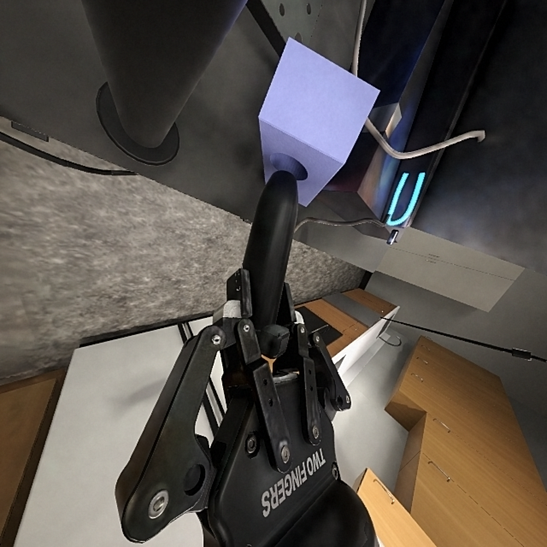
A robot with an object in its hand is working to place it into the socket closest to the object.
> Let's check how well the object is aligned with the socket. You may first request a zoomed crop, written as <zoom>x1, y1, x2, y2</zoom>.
<zoom>160, 110, 370, 320</zoom>
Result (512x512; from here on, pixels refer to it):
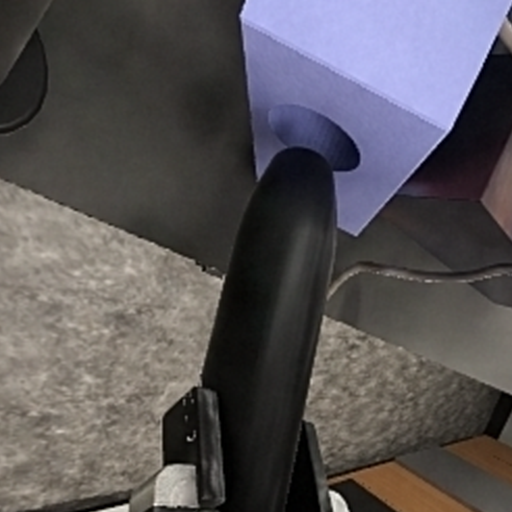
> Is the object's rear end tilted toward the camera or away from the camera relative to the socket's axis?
Toward
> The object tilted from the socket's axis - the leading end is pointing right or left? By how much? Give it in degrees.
10 deg left
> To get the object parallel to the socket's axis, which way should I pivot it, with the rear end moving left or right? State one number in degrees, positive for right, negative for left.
-10
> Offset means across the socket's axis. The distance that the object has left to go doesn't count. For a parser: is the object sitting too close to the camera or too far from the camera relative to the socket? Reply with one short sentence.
It is too far from the camera.
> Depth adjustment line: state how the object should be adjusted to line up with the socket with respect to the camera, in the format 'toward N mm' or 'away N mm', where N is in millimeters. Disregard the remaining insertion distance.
toward 5 mm
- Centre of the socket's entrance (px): [314, 141]
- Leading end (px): [302, 169]
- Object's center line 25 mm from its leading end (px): [289, 227]
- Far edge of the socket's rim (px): [305, 160]
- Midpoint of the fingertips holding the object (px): [242, 416]
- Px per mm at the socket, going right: 2.7
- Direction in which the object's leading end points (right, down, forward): [0.21, -0.97, 0.13]
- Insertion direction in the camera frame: [0.42, -0.90, -0.16]
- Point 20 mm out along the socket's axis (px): [291, 193]
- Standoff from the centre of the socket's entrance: 9 mm
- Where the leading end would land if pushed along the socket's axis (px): [312, 147]
